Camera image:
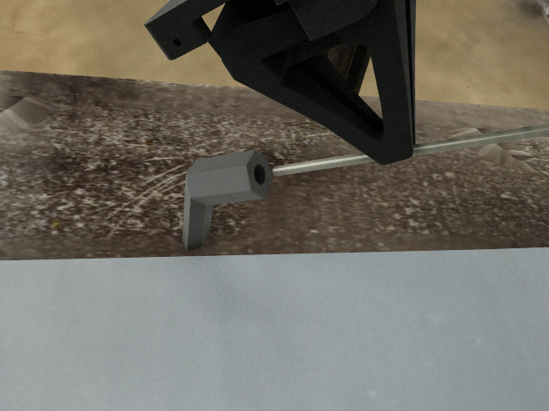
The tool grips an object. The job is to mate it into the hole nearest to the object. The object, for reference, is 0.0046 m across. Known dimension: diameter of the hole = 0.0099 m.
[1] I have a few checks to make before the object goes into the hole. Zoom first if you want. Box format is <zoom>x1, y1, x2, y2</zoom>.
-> <zoom>250, 120, 360, 230</zoom>
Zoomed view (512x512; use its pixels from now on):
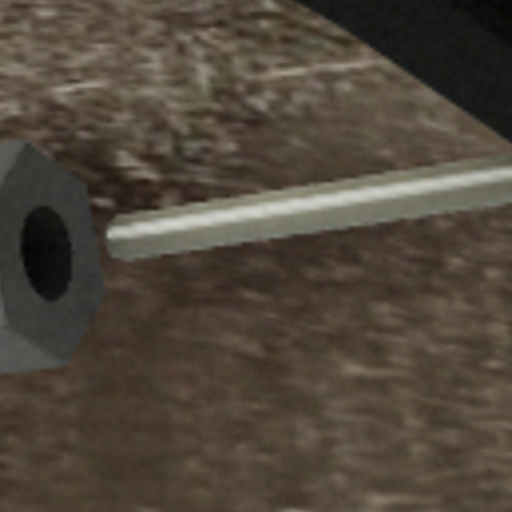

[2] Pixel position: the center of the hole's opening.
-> (47, 252)

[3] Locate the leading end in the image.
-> (113, 239)

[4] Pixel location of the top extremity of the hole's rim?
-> (40, 204)

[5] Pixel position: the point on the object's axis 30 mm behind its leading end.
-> (380, 198)

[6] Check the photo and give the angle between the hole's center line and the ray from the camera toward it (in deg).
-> 58°

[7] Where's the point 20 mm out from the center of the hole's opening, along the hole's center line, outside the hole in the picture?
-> (220, 228)

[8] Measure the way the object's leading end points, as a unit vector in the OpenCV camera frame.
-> [-0.86, 0.10, 0.50]

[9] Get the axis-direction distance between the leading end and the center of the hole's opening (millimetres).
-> 5 mm

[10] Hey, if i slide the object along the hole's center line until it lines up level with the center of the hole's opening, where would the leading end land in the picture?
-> (74, 244)

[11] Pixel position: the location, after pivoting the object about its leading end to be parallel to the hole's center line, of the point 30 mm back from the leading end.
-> (379, 200)

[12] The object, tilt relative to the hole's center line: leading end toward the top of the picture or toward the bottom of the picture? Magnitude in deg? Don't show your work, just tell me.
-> 0°

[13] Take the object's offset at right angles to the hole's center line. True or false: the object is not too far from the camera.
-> False
